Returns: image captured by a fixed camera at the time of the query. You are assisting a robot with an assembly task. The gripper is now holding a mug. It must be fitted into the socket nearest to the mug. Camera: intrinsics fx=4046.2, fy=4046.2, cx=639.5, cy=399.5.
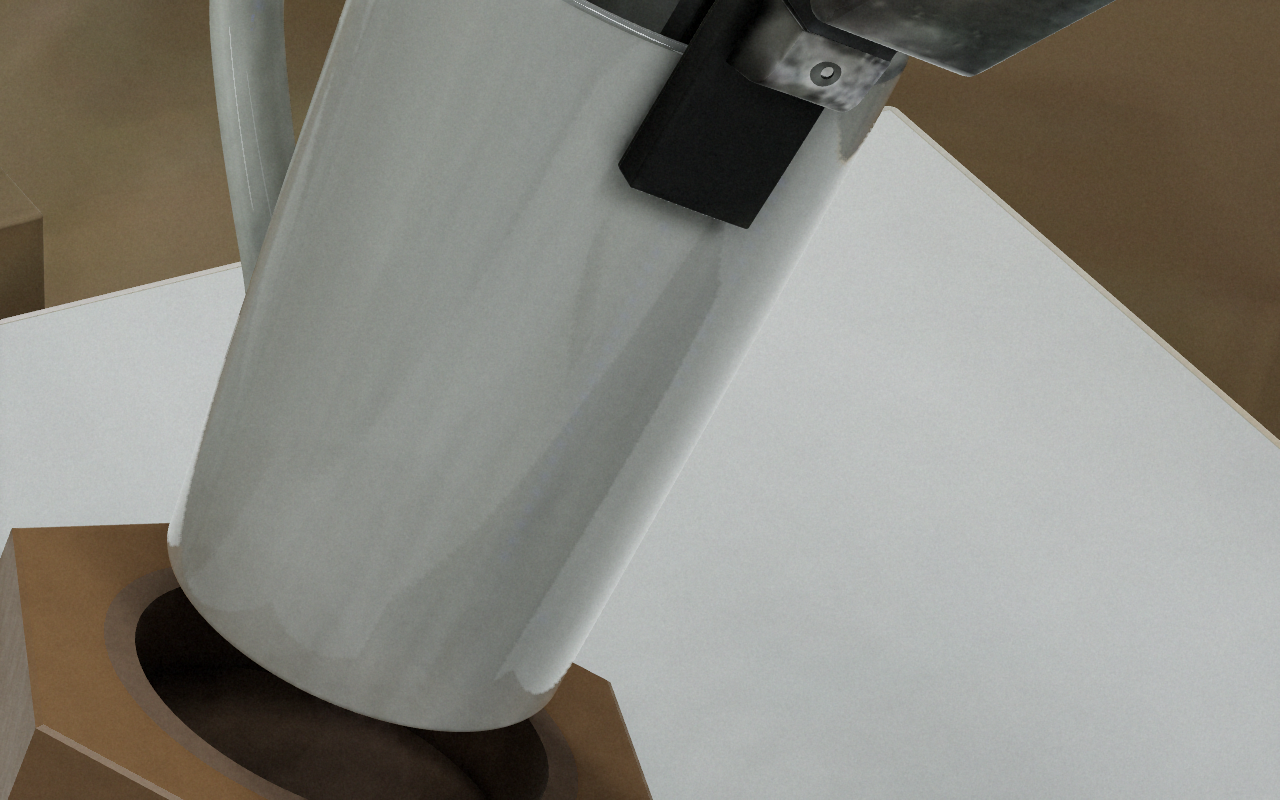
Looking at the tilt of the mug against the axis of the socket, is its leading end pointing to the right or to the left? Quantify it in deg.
1° left

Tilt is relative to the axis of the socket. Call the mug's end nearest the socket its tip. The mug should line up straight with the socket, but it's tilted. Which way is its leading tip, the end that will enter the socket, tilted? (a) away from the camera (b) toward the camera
a

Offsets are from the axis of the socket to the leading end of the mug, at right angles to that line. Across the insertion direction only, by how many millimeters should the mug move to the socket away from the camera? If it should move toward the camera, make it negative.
-6.3 mm

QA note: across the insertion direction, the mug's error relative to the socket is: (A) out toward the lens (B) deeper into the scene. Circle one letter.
B
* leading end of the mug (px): (365, 603)
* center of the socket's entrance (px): (344, 700)
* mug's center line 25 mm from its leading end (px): (419, 480)
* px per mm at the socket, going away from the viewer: 2.7
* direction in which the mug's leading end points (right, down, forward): [-0.39, 0.82, 0.42]
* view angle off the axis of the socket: 63°

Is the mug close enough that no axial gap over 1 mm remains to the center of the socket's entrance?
no
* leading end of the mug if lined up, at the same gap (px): (375, 626)
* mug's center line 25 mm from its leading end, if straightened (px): (418, 476)
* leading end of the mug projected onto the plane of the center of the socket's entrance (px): (333, 677)
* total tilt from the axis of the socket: 4°
